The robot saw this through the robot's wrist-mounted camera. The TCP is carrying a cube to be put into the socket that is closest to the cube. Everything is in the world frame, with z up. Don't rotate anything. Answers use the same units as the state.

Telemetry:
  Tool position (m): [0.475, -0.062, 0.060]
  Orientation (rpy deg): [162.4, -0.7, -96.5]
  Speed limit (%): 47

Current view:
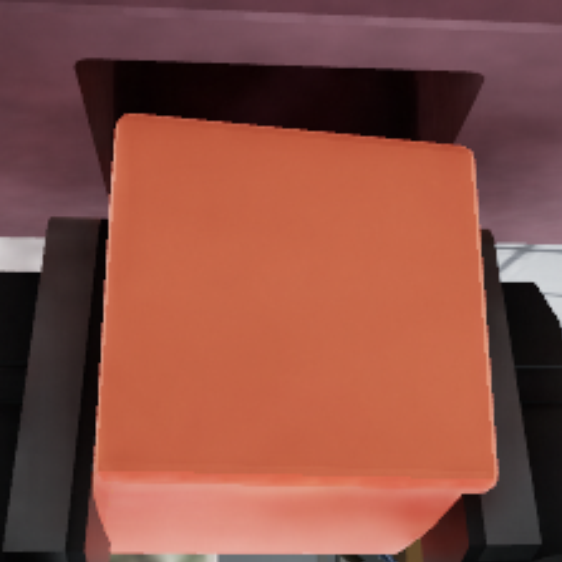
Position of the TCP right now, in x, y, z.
[0.475, -0.062, 0.060]
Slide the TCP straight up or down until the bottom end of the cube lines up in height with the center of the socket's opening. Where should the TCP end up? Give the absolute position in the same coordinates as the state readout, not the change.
[0.475, -0.062, 0.054]
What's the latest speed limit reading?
47%
